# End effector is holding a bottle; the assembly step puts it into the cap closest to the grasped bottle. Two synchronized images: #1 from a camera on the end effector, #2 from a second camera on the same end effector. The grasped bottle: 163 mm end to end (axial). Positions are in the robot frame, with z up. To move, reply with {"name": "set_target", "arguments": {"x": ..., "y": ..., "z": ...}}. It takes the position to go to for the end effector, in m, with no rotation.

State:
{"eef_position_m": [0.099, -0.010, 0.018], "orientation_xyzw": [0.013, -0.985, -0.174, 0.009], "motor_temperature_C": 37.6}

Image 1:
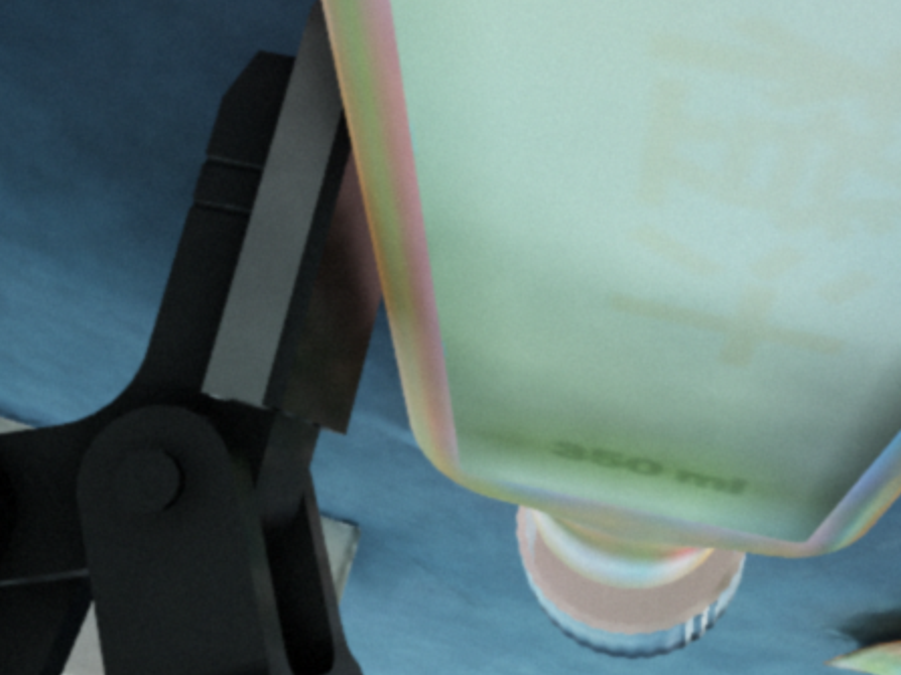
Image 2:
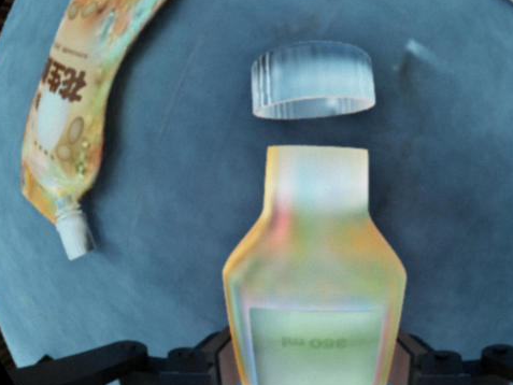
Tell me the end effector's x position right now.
0.099
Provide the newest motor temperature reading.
37.6 C
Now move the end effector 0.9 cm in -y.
{"name": "set_target", "arguments": {"x": 0.099, "y": -0.019, "z": 0.018}}
